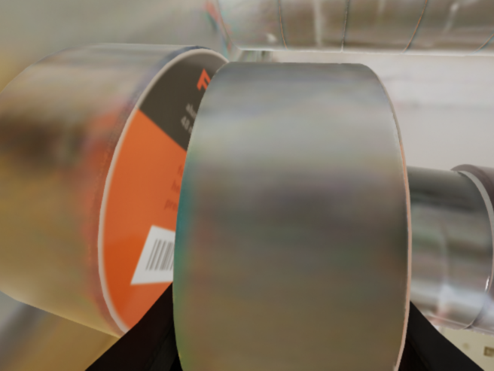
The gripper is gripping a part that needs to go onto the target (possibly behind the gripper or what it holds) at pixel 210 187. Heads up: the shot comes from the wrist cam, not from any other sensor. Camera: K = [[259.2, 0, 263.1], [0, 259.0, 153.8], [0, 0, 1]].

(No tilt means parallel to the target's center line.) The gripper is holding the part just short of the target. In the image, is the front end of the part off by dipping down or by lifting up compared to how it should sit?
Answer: down

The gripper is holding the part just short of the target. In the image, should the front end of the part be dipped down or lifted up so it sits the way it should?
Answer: up

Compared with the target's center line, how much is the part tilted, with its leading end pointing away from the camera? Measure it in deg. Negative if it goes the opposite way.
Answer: -8

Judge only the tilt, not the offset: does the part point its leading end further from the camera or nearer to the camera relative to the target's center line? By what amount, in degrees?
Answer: Nearer, 8 deg

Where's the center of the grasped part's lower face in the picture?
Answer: (231, 206)

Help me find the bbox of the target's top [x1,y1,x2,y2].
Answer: [98, 48, 251, 341]

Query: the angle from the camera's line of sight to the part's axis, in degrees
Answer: 78 deg

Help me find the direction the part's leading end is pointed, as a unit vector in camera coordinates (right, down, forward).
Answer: [-0.99, -0.05, 0.09]

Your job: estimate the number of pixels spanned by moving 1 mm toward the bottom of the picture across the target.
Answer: 2.1

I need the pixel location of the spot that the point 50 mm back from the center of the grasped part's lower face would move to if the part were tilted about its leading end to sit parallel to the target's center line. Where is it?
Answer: (341, 227)

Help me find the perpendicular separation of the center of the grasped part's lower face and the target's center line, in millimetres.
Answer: 7 mm
